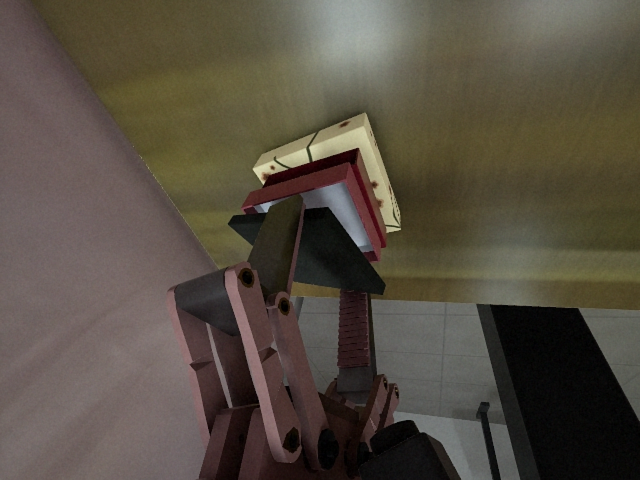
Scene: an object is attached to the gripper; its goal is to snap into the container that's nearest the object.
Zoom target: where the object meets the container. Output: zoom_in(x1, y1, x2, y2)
zoom_in(160, 70, 440, 350)
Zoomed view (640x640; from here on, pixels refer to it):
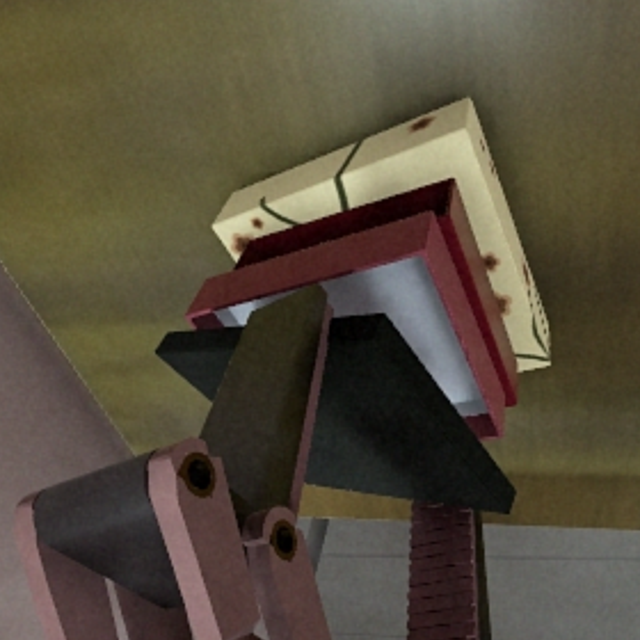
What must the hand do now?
Tilt the object's tail end 10° right and 16° to the near side, pivoting on its leading end. Roll it 5° clockwise, as seen from its tail end. Shift the object 17.3 mm to the far side. Then slide it straight in.
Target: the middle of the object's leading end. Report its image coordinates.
x=341, y=410
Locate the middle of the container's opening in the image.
x=349, y=379
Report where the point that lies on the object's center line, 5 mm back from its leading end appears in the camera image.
x=334, y=424
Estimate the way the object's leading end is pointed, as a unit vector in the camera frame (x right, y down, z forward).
[0.38, -0.81, 0.45]
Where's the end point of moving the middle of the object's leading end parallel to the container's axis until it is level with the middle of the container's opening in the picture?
x=359, y=343
